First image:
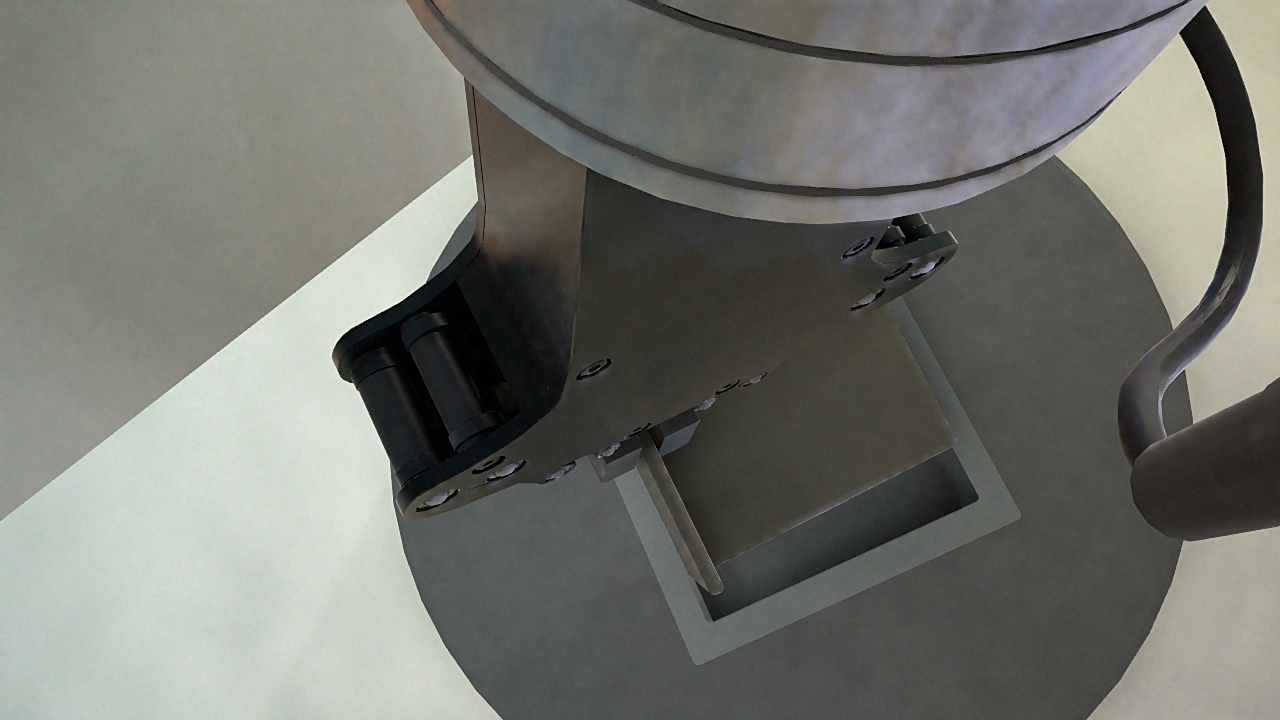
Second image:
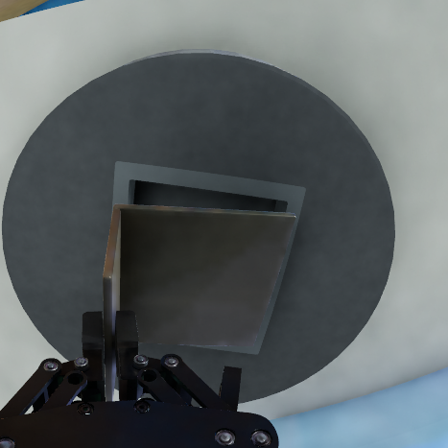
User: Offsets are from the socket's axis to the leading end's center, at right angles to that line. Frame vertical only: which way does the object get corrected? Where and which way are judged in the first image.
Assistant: Toward the bottom

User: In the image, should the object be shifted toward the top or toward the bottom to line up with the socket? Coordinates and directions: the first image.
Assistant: Toward the bottom

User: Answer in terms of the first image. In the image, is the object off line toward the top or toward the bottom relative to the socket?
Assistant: Toward the top

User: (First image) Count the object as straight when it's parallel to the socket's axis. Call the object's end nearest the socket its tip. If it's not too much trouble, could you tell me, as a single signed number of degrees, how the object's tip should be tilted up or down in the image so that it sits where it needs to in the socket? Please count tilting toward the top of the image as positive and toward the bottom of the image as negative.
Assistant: -7.2°

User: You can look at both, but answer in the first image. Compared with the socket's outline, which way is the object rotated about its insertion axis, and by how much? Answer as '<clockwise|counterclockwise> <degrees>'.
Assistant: counterclockwise 2.1

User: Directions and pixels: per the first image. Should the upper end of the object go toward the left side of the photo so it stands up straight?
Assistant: Yes

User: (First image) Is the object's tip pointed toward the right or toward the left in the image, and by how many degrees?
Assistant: Toward the left, 10.6°

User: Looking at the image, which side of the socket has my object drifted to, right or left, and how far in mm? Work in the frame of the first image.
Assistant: Left, 5 mm

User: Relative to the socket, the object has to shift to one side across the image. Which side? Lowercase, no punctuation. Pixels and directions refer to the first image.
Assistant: right
